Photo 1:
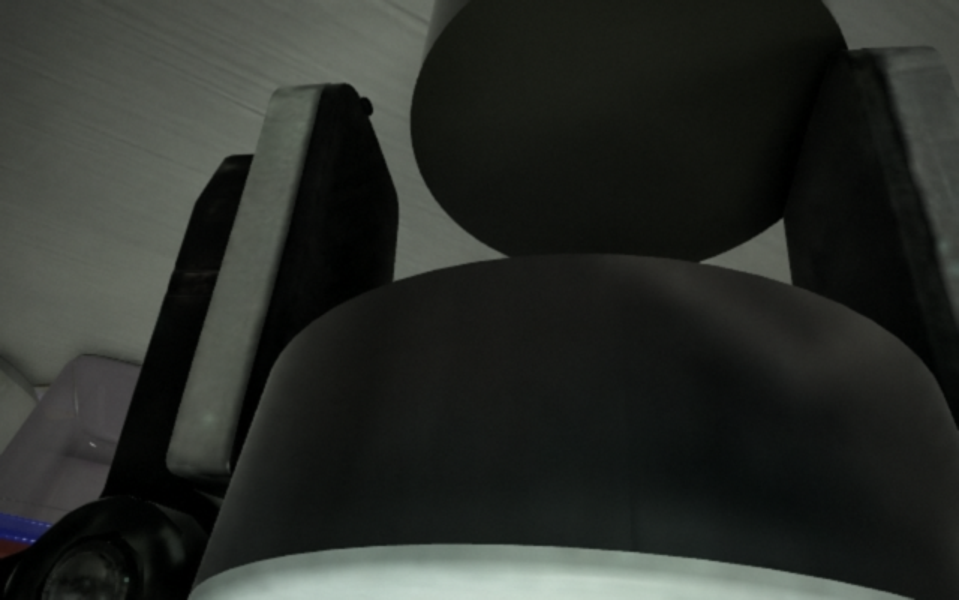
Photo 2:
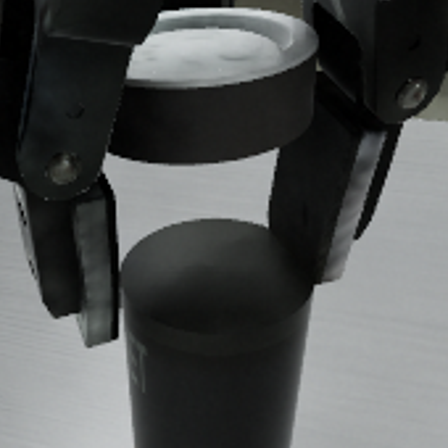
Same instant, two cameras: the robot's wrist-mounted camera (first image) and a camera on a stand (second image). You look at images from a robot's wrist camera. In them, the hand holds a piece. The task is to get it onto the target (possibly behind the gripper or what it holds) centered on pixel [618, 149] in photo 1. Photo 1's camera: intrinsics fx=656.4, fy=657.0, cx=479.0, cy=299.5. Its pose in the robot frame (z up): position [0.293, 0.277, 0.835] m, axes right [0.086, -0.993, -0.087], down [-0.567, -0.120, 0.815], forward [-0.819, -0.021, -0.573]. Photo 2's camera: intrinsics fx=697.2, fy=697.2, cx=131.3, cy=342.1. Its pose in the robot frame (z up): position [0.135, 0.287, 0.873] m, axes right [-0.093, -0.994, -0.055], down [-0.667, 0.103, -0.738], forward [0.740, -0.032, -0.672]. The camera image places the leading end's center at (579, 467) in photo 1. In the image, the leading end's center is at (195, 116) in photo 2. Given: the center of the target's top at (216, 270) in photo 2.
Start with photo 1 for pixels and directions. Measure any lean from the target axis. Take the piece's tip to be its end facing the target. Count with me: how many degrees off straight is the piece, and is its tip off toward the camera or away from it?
4 degrees, away from the camera.

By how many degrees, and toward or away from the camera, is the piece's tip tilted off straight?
4 degrees, away from the camera.

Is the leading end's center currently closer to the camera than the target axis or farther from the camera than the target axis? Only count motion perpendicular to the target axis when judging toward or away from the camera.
Closer

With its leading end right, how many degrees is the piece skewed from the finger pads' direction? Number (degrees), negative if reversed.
0

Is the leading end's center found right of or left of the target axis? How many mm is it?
Left, 4 mm

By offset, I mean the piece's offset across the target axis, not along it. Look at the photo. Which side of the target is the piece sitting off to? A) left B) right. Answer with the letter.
A
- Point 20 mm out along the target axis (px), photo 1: (627, 323)
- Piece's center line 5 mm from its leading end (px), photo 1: (579, 545)
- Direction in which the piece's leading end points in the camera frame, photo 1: [0.10, -0.78, 0.62]
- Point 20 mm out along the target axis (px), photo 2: (219, 184)
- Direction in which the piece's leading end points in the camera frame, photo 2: [0.08, 0.78, 0.63]
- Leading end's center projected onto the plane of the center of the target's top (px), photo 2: (194, 266)
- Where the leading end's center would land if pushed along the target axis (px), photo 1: (579, 126)

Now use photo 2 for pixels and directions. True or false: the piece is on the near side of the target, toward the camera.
False

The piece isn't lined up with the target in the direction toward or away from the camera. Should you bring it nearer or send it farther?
Nearer
